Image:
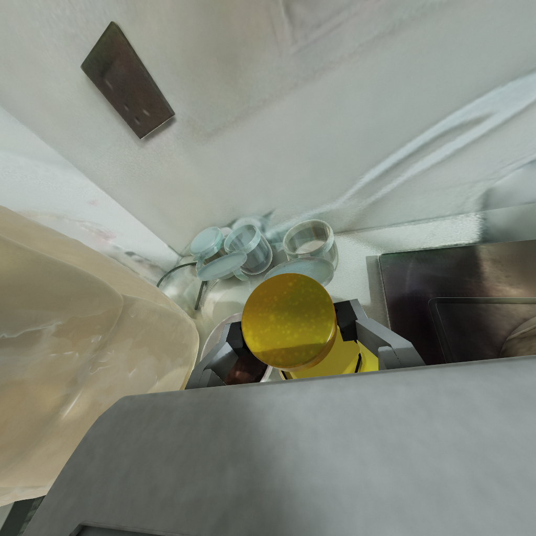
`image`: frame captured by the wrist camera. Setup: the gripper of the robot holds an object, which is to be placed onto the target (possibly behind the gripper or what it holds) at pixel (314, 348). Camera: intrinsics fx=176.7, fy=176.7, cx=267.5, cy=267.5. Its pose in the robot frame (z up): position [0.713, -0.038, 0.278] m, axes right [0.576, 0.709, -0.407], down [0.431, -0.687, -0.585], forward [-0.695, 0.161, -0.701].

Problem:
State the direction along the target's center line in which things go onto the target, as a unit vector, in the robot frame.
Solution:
[0.00, 0.00, -1.00]

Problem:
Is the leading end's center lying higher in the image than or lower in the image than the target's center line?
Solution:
Higher

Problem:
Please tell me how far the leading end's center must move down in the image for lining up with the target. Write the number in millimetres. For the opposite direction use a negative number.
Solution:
17.2

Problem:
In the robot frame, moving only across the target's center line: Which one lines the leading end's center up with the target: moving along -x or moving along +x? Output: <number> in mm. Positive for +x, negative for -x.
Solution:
21.0

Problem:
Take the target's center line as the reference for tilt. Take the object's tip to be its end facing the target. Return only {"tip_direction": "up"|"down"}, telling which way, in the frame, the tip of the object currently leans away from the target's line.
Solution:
{"tip_direction": "up"}

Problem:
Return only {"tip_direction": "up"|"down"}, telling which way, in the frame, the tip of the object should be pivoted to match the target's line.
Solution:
{"tip_direction": "down"}

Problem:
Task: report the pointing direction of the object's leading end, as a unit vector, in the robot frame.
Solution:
[-0.11, -0.01, -0.99]

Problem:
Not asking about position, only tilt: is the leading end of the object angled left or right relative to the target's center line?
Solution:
Left
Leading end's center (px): [291, 322]
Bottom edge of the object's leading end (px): [296, 372]
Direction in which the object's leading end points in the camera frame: [0.34, 0.54, 0.77]
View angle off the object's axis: 21°
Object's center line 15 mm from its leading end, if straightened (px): [284, 314]
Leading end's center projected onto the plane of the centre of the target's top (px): [294, 326]
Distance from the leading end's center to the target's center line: 21.0 mm
